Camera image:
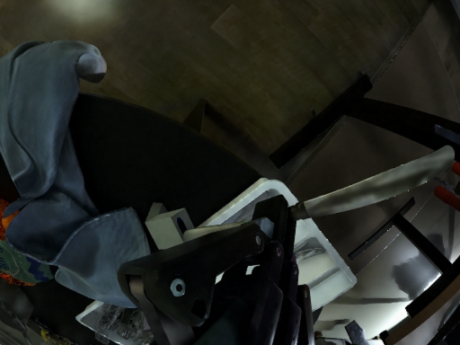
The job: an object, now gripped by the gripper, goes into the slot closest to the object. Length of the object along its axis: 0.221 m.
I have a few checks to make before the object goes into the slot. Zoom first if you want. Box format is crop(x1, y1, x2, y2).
crop(120, 190, 220, 290)
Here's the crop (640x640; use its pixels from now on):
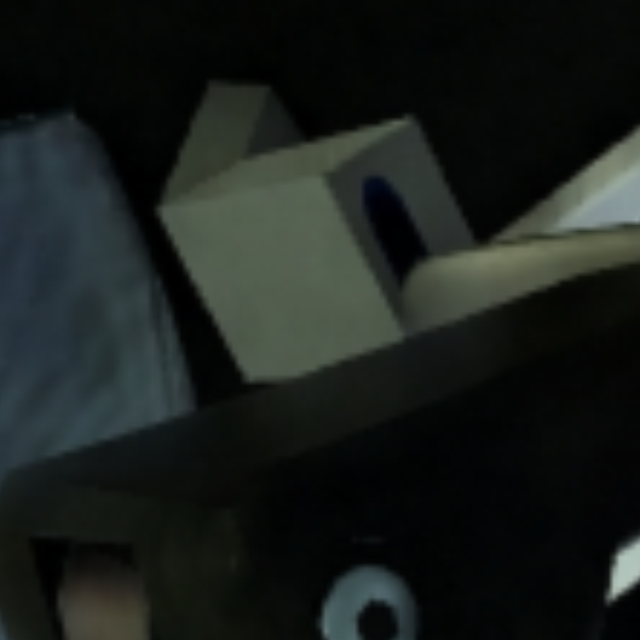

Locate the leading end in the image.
(415, 328)

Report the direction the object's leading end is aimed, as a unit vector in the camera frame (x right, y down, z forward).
[-0.77, 0.34, 0.54]

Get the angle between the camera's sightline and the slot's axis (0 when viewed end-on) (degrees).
39.0

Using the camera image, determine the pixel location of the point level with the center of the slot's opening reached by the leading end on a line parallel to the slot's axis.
(393, 330)

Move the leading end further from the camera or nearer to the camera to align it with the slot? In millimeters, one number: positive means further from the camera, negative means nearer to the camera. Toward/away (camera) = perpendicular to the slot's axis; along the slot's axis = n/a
+5

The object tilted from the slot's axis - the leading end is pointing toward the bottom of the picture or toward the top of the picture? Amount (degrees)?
4.1 deg down

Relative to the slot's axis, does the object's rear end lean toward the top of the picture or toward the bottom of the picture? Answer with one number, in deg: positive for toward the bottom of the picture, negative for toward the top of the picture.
-4.1
